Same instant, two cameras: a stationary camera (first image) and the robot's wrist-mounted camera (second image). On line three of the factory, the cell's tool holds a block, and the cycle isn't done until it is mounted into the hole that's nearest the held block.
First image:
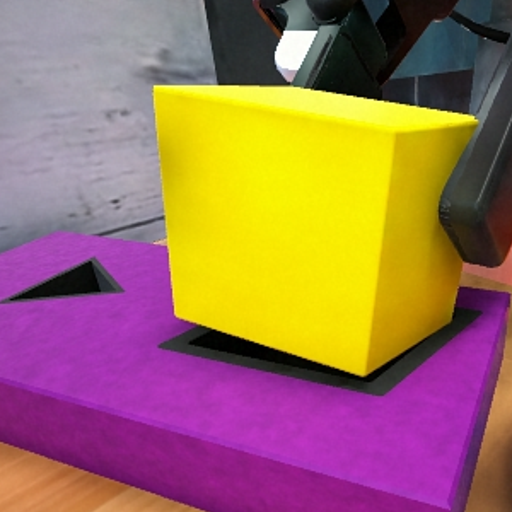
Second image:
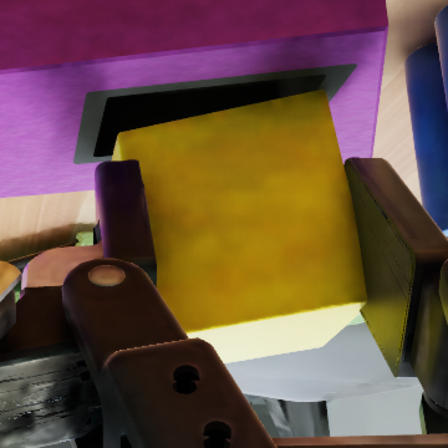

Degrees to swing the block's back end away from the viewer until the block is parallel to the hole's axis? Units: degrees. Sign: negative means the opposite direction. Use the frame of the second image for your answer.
+4
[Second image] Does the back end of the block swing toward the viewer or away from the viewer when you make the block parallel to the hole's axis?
Away
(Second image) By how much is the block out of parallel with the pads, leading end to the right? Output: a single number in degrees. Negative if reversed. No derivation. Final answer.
-5
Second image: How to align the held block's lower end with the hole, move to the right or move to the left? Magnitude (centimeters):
Left, 0.09 cm
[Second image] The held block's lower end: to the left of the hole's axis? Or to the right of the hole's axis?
Right
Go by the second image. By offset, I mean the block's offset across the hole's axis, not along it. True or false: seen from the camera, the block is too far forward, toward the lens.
False
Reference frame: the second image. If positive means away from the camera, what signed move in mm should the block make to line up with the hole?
-3.6 mm
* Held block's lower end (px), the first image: [319, 319]
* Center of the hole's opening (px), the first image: [326, 328]
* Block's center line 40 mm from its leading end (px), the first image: [335, 106]
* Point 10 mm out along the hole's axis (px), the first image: [323, 285]
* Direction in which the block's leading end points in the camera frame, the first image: [-0.11, 0.87, 0.48]
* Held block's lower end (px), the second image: [204, 146]
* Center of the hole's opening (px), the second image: [198, 119]
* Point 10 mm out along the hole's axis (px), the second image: [201, 167]
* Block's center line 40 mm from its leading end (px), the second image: [240, 341]
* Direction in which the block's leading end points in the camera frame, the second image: [-0.12, -0.91, 0.40]
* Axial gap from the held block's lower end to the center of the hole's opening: 0.42 cm
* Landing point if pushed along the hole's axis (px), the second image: [203, 127]
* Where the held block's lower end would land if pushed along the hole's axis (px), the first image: [321, 337]
